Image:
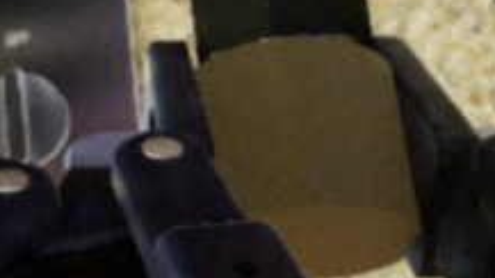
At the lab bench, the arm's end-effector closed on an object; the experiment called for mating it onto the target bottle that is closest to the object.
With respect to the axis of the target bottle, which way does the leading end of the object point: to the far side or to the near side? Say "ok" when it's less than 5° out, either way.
Far side
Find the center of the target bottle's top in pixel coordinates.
(283, 56)
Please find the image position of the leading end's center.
(284, 87)
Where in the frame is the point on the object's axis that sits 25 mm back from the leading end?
(303, 244)
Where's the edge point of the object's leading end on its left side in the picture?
(180, 98)
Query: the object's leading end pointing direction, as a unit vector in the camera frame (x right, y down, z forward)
[0.00, -0.86, 0.52]
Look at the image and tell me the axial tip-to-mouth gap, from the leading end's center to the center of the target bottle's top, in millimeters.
4.6 mm
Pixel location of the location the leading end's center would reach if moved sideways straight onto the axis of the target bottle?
(287, 86)
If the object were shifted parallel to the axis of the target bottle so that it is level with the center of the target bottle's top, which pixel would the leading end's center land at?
(280, 58)
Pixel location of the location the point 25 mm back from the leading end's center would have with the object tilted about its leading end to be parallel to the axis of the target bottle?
(306, 253)
